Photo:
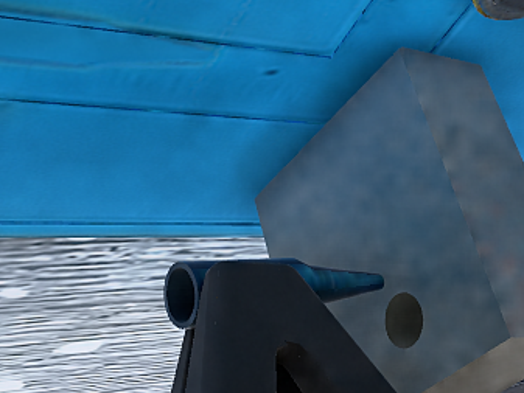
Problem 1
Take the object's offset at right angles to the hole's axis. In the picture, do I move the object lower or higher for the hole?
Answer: Move it lower in the picture.
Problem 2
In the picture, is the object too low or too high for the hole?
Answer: It's too high in the picture.
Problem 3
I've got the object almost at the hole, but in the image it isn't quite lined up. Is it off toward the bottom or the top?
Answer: top
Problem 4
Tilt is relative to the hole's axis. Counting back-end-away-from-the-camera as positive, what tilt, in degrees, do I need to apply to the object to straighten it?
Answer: 2 degrees
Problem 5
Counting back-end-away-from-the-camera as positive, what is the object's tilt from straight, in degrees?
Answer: -2 degrees
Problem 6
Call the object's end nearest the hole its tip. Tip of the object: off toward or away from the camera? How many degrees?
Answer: Away, 2°
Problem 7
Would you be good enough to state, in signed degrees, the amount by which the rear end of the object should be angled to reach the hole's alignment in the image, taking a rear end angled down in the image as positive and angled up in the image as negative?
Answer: -4°
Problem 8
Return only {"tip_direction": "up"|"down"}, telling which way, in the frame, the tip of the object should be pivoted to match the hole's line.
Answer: {"tip_direction": "down"}
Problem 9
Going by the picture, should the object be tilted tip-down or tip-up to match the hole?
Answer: tip-down
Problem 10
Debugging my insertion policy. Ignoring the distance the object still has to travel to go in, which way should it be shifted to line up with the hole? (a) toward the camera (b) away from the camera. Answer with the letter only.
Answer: a
